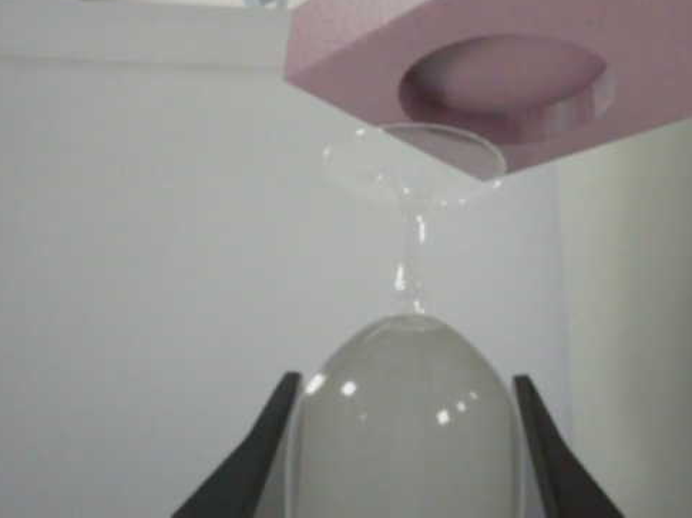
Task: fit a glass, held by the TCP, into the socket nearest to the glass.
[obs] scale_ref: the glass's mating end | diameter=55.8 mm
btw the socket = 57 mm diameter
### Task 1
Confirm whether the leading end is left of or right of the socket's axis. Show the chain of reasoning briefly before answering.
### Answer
Leading end at (413, 167), socket at (504, 97)
Gap along the axis ≈ 5.7 mm
Pushed straight in, it lands at (414, 150)
Its miss has a component of 89.7 px left
Scale that way ≈ 3.48 px/mm
Offset = 89.7 / 3.48 = 25.8 mm
Answer: left
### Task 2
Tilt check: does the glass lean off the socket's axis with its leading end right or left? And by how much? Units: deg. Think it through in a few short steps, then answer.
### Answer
Leading end at (413, 167)
50 mm back along its center line: (410, 330)
If it were straight, that would be at (408, 331)
The difference has a component of 1.6 px right
At about 3.62 px/mm, that's 1.6 / 3.62 = 0.4 mm
Its rear end leans asin(0.4 / 50) = 0° that way
Answer: 0 deg
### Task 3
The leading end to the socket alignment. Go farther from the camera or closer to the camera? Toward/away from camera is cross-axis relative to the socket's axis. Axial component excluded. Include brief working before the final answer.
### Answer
Leading end at (413, 167), socket at (504, 97)
Gap along the axis ≈ 5.7 mm
Pushed straight in, it lands at (414, 150)
Its miss has a component of 52.6 px farther from the camera
Scale that way ≈ 1.65 px/mm
Offset = 52.6 / 1.65 = 31.9 mm
Answer: closer
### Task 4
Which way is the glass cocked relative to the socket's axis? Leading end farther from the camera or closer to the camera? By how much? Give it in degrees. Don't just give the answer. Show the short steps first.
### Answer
If it were straight, the glass would be seen about 65° from end-on
It's seen about 64° from end-on
Its rear end leans 65 - 64 = 1° closer to the camera, so its leading end points farther from the camera
Answer: farther, 1 deg
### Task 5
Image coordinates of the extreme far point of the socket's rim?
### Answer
(498, 145)
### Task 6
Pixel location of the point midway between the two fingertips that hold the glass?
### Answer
(409, 410)
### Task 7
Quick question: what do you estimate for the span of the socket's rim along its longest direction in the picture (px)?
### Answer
218 px
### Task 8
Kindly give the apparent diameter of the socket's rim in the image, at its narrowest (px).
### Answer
112 px
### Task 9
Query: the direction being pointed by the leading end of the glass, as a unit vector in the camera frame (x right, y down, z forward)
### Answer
[0.01, -0.91, 0.42]
